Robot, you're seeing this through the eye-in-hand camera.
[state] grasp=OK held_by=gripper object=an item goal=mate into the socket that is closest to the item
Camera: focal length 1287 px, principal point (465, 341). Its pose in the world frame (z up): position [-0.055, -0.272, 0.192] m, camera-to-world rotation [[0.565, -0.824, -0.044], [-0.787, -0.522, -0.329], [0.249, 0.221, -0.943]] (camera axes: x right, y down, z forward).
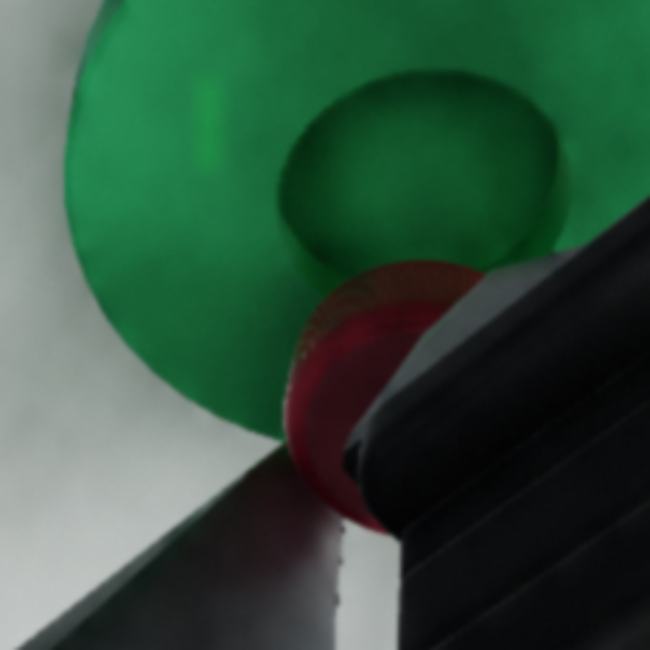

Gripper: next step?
Swing the item's rear end 7° to the right and 13° away from the viewer, pivoting on its leading end. Shift the item 4.8 mm to the right and 18.7 mm toward the viewer. Then slide it straight in.
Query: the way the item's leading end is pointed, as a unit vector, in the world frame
[0.34, -0.05, -0.94]
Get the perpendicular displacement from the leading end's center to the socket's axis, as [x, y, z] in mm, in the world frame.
[14.0, 10.5, 8.2]
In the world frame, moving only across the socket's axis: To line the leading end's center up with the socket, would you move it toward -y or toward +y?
+y
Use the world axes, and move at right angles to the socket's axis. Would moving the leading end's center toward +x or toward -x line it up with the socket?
+x
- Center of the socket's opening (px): (426, 205)
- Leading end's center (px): (424, 379)
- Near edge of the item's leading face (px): (399, 261)
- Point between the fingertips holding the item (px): (405, 382)
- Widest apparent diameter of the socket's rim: 298 px
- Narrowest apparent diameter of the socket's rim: 250 px
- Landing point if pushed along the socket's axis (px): (415, 340)
